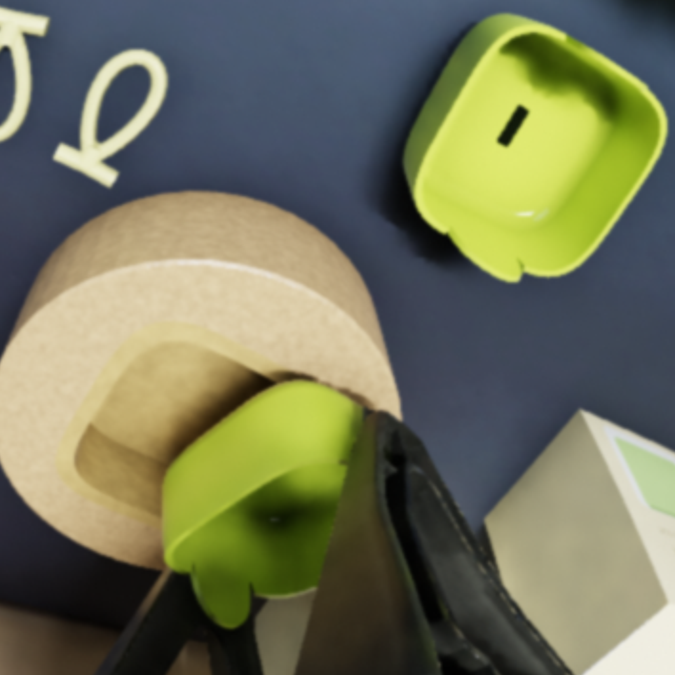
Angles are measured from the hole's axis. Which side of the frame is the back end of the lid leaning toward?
Right
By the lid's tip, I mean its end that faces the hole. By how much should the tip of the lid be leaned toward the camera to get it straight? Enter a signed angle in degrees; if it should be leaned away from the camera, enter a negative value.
-11°
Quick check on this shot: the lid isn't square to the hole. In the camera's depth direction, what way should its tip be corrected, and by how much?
Away from the camera, 11°
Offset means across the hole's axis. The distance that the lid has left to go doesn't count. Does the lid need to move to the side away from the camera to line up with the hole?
Yes
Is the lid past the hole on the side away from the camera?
No
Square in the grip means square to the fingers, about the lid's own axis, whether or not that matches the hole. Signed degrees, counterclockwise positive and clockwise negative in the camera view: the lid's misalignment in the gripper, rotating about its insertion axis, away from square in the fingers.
-2°
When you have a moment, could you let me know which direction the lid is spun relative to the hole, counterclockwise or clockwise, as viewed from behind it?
Clockwise
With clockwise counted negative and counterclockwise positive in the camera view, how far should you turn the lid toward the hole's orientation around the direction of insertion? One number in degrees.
+11°
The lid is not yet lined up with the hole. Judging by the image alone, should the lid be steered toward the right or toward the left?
Toward the left
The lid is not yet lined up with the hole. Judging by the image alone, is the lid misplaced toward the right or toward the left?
Toward the right
